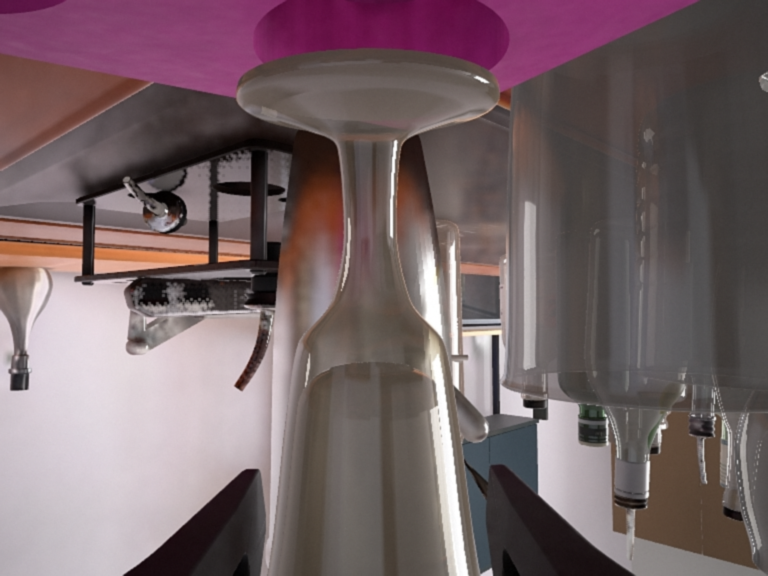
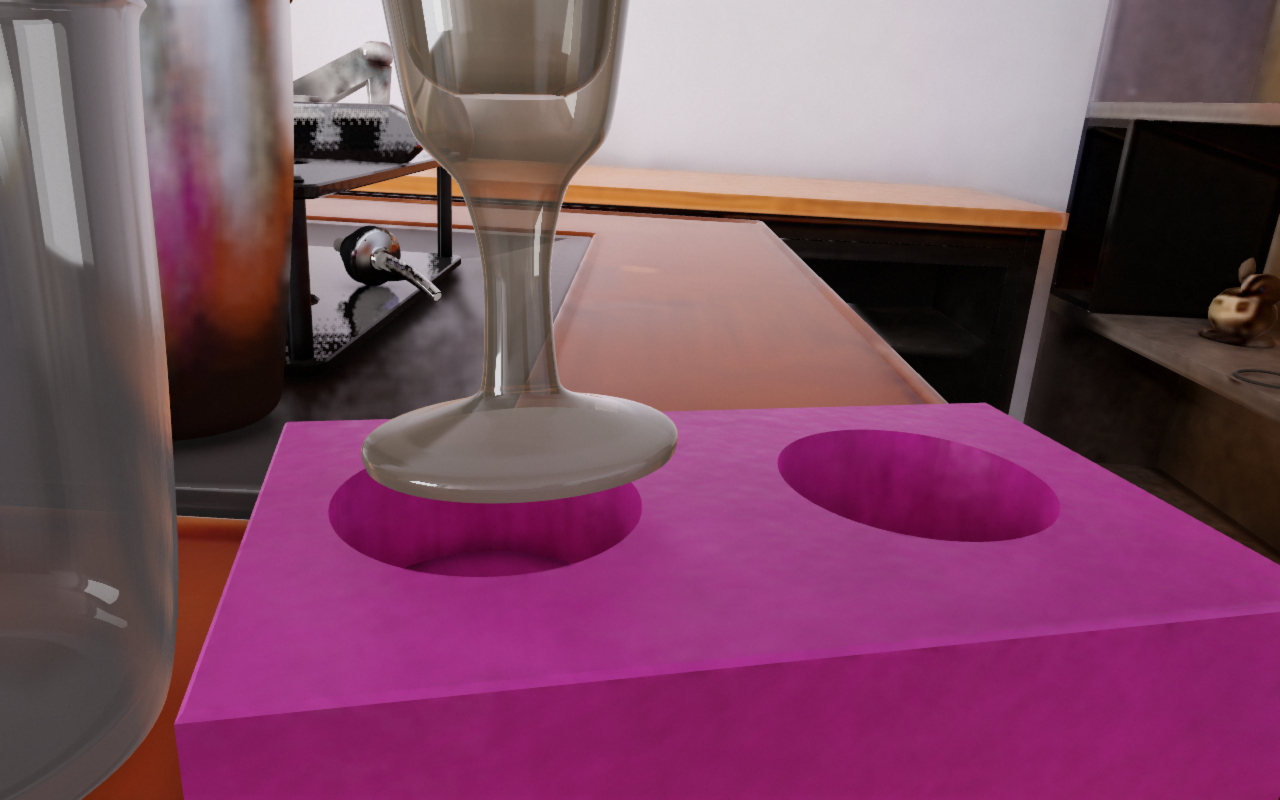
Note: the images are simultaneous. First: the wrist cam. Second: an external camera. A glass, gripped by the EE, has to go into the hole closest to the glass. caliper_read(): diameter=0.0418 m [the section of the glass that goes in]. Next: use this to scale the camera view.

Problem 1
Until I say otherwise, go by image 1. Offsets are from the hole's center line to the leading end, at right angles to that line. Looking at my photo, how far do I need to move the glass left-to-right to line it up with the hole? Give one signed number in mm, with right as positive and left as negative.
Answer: +2.1 mm
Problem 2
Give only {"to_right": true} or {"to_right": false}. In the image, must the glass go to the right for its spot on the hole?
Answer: {"to_right": true}
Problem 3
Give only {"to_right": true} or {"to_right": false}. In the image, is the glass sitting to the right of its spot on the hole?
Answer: {"to_right": false}
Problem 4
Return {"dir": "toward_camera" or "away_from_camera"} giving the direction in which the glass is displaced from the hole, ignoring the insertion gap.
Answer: {"dir": "toward_camera"}
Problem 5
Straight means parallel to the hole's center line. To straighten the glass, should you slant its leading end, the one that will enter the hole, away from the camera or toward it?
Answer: away
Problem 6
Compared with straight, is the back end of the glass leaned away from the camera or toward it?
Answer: Away from the camera
